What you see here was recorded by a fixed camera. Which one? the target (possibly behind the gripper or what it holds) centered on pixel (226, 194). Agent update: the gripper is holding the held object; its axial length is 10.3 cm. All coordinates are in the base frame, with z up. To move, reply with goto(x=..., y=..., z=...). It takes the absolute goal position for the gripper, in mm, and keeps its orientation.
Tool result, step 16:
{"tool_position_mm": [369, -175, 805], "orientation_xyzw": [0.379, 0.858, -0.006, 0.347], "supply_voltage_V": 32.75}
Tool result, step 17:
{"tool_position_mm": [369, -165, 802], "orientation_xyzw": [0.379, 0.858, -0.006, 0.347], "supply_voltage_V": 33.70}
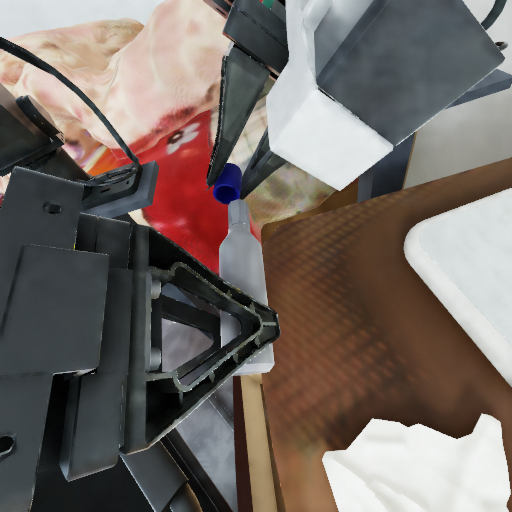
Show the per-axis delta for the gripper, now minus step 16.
[0, 10, -3]
